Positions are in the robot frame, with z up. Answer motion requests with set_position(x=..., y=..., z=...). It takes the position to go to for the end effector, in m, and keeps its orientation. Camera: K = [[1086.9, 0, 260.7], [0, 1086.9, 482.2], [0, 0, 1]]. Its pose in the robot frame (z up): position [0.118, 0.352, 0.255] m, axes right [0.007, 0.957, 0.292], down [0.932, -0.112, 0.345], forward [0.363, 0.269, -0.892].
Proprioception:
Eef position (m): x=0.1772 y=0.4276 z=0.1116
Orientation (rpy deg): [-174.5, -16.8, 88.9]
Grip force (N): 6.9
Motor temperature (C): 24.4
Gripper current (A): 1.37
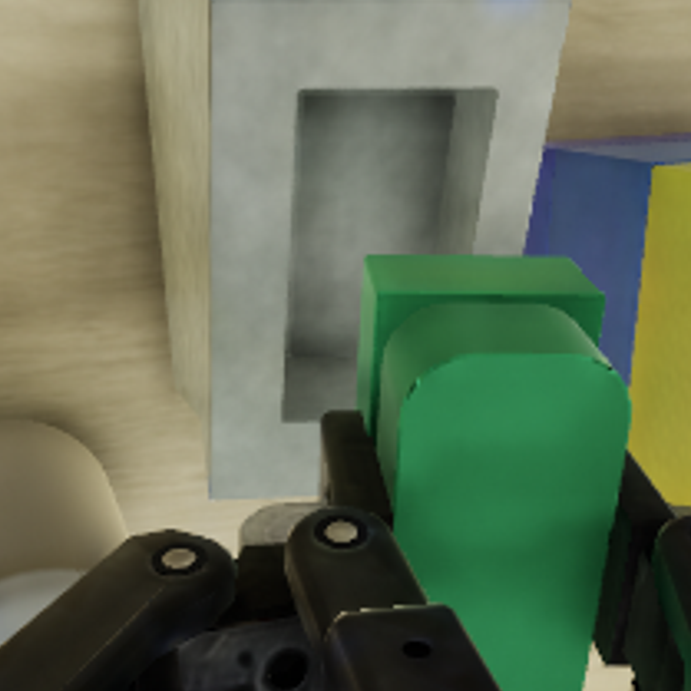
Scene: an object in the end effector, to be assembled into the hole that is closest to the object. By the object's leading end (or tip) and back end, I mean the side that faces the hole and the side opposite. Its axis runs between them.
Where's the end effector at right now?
x=0.1772 y=0.4276 z=0.1116
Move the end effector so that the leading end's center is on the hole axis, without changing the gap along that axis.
set_position(x=0.1641, y=0.4209, z=0.1145)
